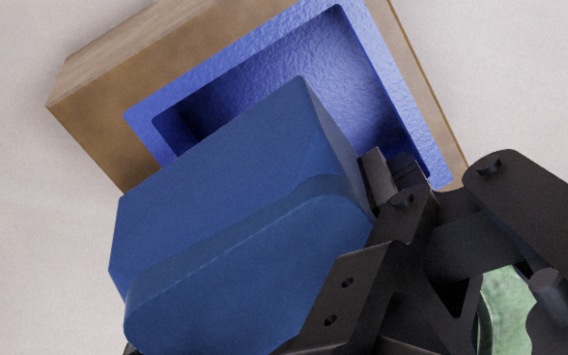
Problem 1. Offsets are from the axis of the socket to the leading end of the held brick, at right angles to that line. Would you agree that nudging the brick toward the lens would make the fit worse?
No
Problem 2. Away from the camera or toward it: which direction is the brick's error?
Away from the camera.
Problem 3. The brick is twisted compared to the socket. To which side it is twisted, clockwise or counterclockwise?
Counterclockwise
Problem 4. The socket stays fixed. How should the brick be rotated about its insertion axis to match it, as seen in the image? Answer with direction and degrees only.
clockwise 4 degrees
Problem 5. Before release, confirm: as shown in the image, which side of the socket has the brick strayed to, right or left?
Left
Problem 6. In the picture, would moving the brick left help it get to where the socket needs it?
No
